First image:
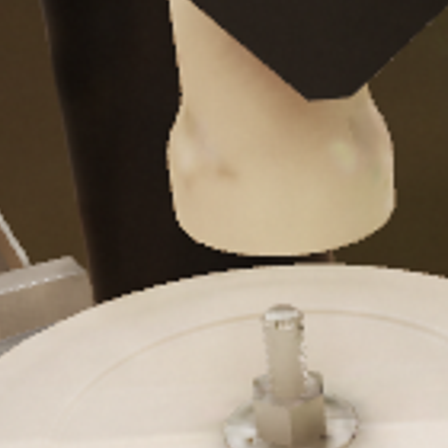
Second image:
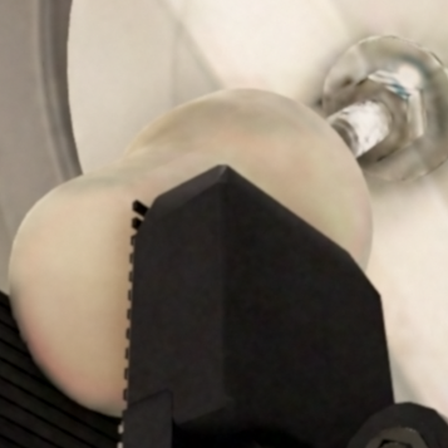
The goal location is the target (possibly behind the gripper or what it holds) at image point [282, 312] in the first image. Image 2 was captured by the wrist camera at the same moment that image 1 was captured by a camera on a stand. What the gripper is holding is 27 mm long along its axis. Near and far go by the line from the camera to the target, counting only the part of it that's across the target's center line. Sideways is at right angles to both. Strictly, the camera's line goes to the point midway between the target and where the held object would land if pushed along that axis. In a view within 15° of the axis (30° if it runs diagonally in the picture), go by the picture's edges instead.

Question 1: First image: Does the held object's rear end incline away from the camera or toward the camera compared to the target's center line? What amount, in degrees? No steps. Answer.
Away, 0.5°

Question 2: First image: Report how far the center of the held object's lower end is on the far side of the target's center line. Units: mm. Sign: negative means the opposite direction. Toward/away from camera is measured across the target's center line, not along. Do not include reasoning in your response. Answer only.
-3

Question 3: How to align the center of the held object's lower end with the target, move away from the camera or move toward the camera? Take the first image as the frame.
Away

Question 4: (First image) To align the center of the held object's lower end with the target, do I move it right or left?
Left

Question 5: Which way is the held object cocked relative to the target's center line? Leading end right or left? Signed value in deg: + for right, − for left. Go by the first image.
0.8

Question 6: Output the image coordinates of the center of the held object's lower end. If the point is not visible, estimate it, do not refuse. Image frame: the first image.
(287, 208)

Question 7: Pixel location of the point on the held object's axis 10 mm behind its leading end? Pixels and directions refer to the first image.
(279, 119)

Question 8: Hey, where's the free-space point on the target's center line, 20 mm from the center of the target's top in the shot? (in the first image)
(267, 147)

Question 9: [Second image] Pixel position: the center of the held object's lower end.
(258, 209)

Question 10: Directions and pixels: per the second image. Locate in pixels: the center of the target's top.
(333, 143)

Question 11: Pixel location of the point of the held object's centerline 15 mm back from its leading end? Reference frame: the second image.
(177, 256)

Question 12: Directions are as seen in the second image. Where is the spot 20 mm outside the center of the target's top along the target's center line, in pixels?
(243, 196)

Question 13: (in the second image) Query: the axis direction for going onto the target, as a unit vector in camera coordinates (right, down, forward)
[0.51, -0.07, 0.86]

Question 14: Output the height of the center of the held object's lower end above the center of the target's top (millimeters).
14 mm

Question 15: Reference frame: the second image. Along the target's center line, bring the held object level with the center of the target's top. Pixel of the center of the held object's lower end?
(320, 170)

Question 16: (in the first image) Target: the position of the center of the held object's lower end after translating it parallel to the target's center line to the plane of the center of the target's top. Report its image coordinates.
(297, 324)

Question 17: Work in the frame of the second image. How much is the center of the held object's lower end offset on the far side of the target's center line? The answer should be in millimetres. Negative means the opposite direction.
3
